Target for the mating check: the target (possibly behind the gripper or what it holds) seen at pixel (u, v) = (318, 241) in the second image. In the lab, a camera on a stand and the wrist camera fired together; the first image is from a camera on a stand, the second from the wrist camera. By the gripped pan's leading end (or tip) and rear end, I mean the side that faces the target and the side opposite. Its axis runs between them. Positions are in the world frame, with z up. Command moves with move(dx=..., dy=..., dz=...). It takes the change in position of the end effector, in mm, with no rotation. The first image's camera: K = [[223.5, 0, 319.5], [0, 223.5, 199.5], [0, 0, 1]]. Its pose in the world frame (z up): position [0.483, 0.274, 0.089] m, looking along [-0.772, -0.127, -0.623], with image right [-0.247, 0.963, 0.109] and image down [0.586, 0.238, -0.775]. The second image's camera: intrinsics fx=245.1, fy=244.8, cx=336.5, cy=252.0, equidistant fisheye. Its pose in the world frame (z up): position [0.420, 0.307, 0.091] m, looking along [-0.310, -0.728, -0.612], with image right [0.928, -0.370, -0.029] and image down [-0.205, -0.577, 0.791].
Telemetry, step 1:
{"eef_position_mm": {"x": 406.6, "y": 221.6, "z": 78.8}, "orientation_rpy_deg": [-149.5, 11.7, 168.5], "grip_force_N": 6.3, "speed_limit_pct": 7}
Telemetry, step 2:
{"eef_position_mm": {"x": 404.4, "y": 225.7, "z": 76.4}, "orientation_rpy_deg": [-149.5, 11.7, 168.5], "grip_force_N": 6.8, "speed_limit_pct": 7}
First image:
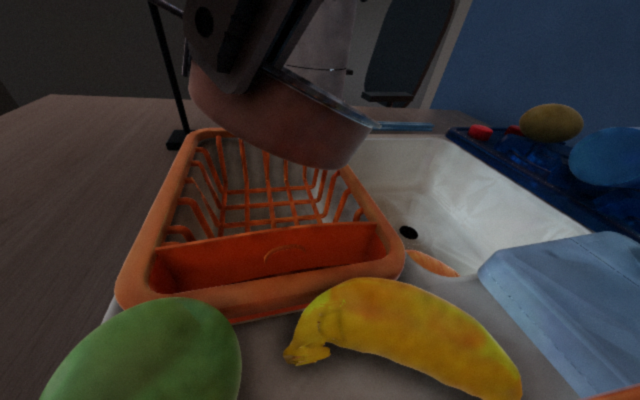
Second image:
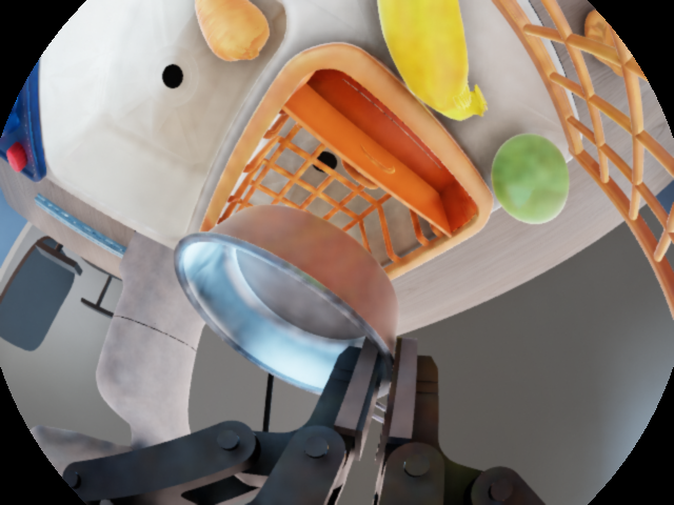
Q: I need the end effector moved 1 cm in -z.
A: move(dx=0.0, dy=0.0, dz=-10.0)

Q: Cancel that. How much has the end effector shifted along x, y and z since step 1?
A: {"x": -2.2, "y": 4.1, "z": -2.4}
